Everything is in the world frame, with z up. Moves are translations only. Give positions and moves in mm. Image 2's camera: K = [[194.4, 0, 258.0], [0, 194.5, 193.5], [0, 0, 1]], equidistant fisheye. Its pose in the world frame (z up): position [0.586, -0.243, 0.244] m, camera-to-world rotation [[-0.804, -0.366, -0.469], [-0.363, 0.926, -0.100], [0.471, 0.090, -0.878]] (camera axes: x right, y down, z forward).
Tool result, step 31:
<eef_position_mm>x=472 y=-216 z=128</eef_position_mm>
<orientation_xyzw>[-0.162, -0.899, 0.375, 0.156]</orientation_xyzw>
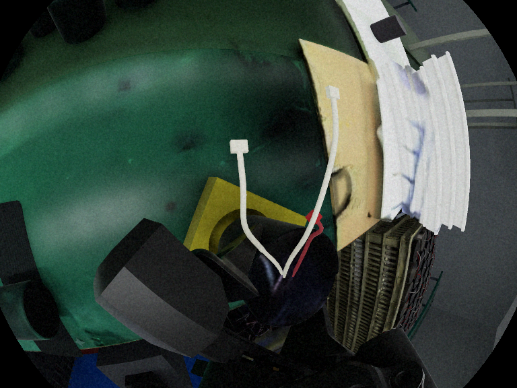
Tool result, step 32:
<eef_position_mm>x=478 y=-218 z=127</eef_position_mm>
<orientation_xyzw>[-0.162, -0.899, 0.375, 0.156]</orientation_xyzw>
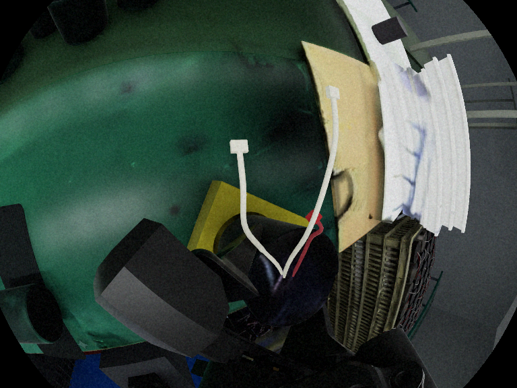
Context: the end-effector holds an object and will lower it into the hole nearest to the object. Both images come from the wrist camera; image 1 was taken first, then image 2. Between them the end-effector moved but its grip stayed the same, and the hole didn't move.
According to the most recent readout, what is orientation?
[-0.162, -0.899, 0.375, 0.156]

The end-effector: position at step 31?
x=472 y=-216 z=128

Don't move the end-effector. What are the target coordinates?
x=478 y=-218 z=127
